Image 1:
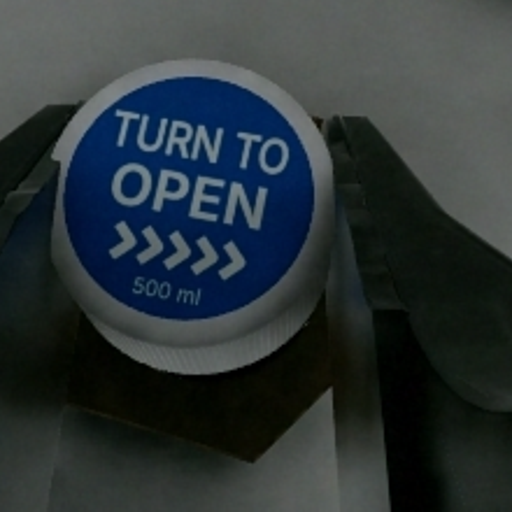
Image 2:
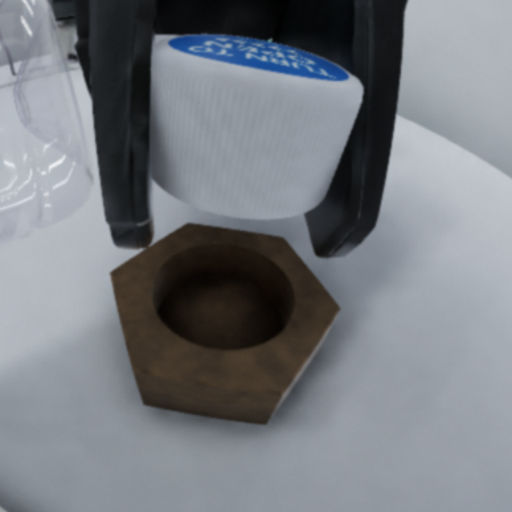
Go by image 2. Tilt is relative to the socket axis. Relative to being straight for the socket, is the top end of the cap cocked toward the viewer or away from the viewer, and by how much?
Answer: Toward the viewer, 6°
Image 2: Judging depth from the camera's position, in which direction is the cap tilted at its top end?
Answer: Toward the camera's position
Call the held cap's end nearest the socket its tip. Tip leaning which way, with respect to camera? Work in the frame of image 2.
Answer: Away from the camera.
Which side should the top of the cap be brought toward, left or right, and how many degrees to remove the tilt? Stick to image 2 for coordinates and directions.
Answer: Left, 3°
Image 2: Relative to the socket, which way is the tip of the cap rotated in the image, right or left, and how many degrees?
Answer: Left, 3 degrees
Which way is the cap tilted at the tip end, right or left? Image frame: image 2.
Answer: Left
